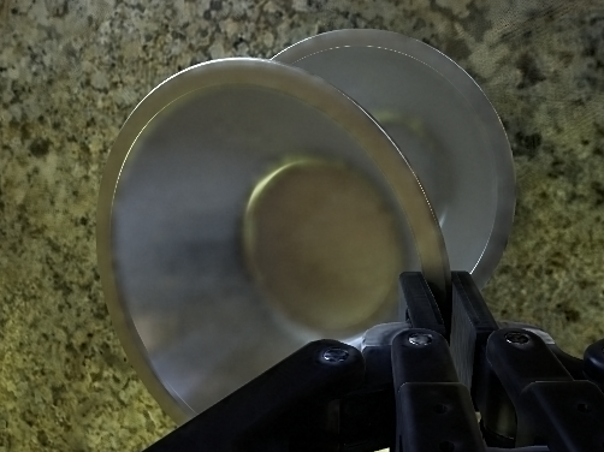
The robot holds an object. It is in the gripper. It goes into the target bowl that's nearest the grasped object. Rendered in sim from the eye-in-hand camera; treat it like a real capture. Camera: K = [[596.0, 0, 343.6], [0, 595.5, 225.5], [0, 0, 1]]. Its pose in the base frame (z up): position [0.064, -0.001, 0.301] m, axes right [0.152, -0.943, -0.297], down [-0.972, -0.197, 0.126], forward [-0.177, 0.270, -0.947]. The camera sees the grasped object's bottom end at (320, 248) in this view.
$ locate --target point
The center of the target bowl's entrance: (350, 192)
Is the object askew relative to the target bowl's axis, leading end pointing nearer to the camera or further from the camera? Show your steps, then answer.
If it were straight, the object would be seen about 22° from end-on
It's seen about 34° from end-on
Its rear end leans 34 - 22 = 12° further from the camera, so its leading end points nearer to the camera
Answer: Nearer
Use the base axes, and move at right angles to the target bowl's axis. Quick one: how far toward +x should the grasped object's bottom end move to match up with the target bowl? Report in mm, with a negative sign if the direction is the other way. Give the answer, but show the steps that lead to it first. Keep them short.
Move toward the bottom of the picture ≈ -17.6 mm, along [-0.86, -0.51, 0.00]
Move further from the camera ≈ -9.2 mm, along [-0.51, 0.86, 0.00]
x: -17.6 × -0.86 + -9.2 × -0.51 = 19.8 mm
Answer: 19.8
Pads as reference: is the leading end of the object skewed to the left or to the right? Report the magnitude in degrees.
Right, 30°
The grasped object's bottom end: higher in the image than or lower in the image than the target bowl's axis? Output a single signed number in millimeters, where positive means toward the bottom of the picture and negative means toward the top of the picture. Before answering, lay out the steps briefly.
Leading end at (320, 248), target bowl at (350, 192)
Gap along the axis ≈ 34.3 mm
Pushed straight in, it lands at (345, 236)
Its miss has a component of 39.6 px toward the bottom of the picture
Scale that way ≈ 2.24 px/mm
Offset = 39.6 / 2.24 = 17.7 mm
Answer: 17.7
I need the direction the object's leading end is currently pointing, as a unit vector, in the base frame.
[0.11, -0.19, -0.98]
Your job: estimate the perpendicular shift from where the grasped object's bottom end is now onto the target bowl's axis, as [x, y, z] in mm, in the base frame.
[19.9, 1.0, 0.0]
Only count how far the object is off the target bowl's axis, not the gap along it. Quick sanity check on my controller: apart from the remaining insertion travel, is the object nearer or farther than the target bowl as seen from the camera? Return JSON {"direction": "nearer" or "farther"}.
{"direction": "farther"}
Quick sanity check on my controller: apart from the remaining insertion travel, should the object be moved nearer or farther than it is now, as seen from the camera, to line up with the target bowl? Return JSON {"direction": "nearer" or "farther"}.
{"direction": "nearer"}
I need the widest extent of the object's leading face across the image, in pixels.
191 px
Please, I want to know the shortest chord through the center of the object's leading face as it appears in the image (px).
158 px
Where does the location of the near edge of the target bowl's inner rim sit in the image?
(489, 139)
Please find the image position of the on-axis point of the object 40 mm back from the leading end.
(258, 275)
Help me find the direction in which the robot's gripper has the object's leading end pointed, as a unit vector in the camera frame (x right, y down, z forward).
[0.48, -0.19, 0.85]
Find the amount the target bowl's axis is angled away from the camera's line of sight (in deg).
17°
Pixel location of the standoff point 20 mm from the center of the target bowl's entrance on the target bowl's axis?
(336, 195)
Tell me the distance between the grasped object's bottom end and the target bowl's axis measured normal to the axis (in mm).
19.9 mm
